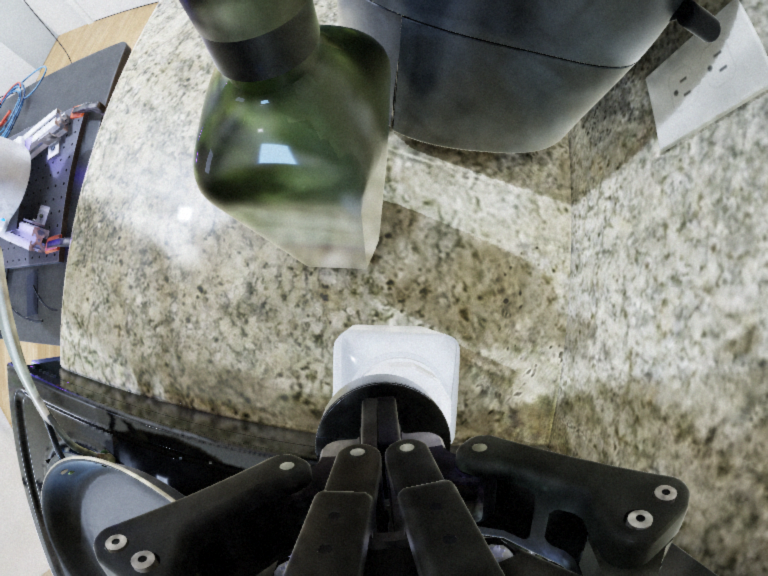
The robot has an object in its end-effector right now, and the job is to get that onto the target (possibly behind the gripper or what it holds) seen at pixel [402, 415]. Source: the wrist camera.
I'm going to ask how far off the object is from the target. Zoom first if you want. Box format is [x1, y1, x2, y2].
[230, 280, 510, 560]
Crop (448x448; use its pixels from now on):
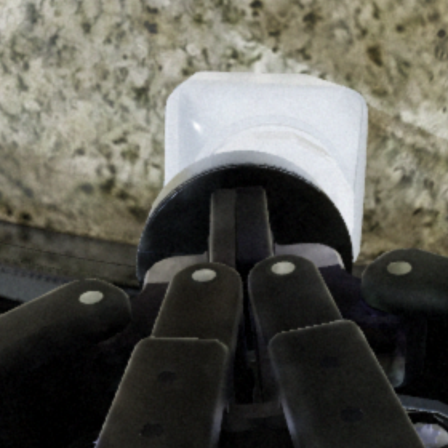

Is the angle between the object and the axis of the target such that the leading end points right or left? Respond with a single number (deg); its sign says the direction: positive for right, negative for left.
-1

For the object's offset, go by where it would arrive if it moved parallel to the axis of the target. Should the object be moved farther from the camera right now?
No

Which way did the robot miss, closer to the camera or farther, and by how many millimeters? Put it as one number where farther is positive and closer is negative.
+2.9 mm
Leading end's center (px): (242, 243)
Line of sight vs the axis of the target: 18°
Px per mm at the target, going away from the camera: 3.1
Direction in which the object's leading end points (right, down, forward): [-0.06, 0.06, 1.00]
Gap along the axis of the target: 10.0 mm
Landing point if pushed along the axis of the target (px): (241, 232)
